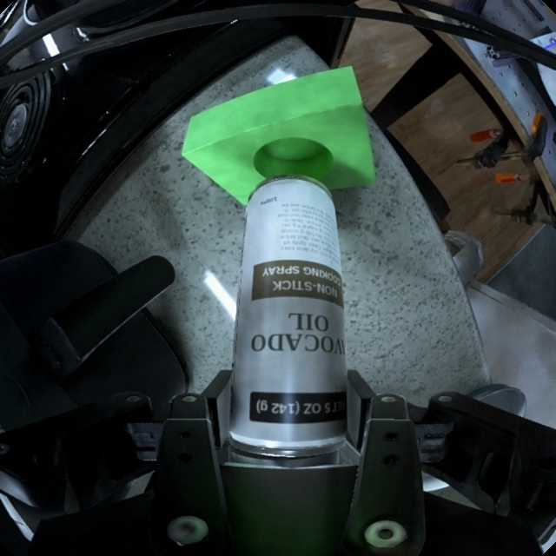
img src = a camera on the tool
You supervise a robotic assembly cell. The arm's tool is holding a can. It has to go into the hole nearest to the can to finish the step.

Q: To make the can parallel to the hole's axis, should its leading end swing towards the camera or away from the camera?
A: towards

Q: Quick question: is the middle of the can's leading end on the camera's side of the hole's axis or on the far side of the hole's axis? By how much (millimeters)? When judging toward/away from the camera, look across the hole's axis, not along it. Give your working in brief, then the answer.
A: Leading end at [290, 204], hole at [293, 163]
Gap along the axis ≈ 32.4 mm
Pushed straight in, it lands at [290, 161]
Its miss has a component of 2.2 px towards the camera
Scale that way ≈ 0.88 px/mm
Offset = 2.2 / 0.88 = 2.5 mm
=> 2.5 mm to the camera's side
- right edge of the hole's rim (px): [333, 164]
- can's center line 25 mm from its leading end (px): [290, 238]
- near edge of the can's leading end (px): [289, 173]
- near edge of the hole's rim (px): [293, 137]
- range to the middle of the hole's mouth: 18.0 cm
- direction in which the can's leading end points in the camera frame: [0.02, -0.91, 0.41]
